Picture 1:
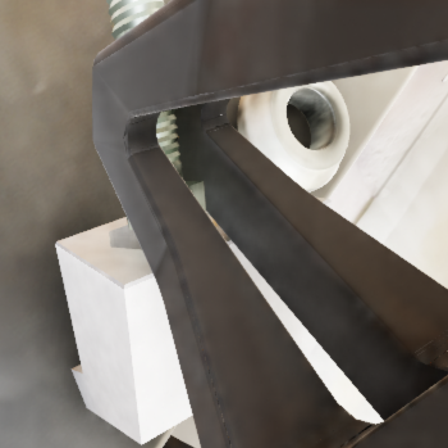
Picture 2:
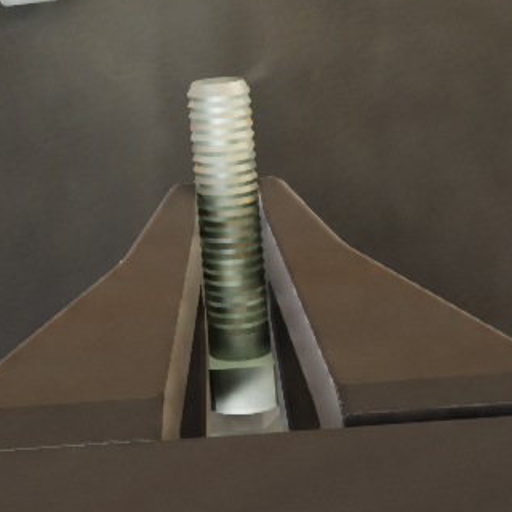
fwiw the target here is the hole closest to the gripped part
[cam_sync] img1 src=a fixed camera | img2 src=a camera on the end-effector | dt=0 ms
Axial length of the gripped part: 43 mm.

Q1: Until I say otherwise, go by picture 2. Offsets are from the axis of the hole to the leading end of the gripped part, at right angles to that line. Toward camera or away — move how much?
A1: 3.6 mm away from the camera.
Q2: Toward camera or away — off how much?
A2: 3.6 mm toward the camera.
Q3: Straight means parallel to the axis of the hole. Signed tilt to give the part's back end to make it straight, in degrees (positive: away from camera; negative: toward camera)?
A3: -8.0°
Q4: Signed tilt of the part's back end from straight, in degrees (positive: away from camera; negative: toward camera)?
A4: +8.0°
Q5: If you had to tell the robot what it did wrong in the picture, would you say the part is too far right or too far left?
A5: I'd say it's too far right.
